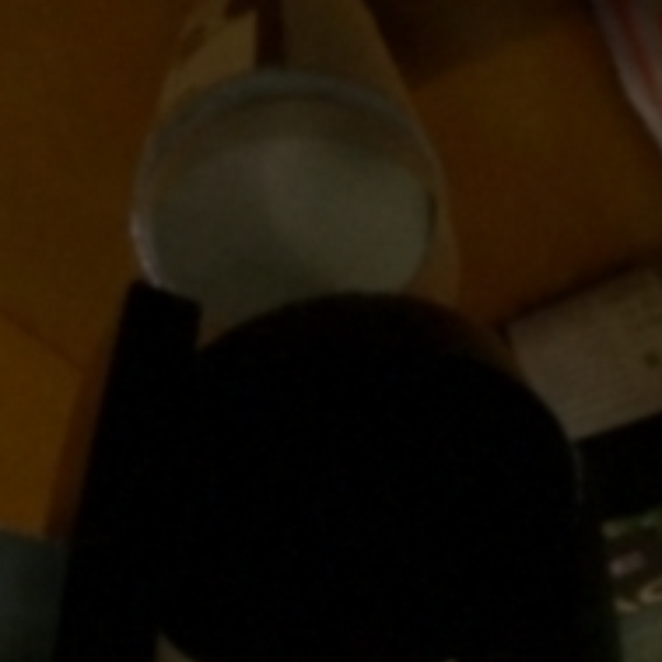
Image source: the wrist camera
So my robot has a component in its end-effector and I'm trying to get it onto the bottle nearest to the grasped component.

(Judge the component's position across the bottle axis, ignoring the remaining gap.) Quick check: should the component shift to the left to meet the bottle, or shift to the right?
It should shift to the left.

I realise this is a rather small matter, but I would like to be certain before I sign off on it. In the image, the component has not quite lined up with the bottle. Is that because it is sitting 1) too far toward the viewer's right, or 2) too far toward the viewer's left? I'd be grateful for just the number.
1

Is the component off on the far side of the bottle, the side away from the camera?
Yes

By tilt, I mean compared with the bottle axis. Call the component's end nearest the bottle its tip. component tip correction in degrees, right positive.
7.1

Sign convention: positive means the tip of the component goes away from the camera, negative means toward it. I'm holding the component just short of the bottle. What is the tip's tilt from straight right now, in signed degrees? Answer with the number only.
9.1
